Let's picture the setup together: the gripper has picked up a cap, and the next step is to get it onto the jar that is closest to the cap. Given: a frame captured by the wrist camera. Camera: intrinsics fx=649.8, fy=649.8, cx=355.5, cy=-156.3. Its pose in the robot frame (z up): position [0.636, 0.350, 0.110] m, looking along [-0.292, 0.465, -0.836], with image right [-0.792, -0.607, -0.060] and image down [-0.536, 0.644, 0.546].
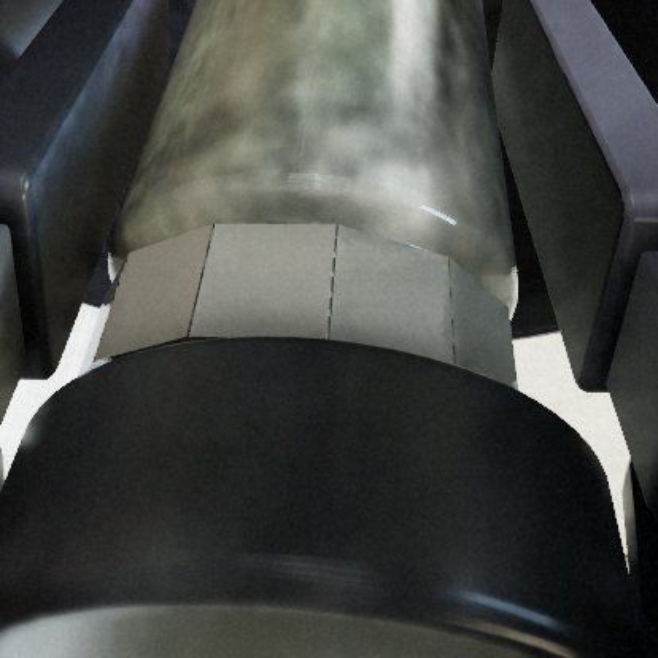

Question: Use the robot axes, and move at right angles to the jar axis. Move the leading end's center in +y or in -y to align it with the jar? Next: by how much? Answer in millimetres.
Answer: +y, 3.7 mm

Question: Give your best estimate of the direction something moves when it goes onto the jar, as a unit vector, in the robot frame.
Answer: [0.00, 0.00, -1.00]

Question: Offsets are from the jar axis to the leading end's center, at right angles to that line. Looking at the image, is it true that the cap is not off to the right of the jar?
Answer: No

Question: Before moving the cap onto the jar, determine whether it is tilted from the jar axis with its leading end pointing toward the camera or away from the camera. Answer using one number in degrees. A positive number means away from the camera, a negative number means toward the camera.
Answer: 6

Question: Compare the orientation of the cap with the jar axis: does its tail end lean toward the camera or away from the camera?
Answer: Toward

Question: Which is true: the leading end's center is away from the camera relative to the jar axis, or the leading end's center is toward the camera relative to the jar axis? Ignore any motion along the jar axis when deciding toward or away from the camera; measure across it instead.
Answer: Toward

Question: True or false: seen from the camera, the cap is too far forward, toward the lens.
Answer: True

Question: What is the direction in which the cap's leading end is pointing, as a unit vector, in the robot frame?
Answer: [-0.06, 0.09, -0.99]
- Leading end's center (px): (312, 491)
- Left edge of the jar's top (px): (72, 408)
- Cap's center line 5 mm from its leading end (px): (305, 586)
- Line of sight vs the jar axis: 76°
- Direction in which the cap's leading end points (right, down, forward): [0.05, -0.45, 0.89]
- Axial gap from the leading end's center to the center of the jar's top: 4.2 mm
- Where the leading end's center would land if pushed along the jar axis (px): (318, 421)
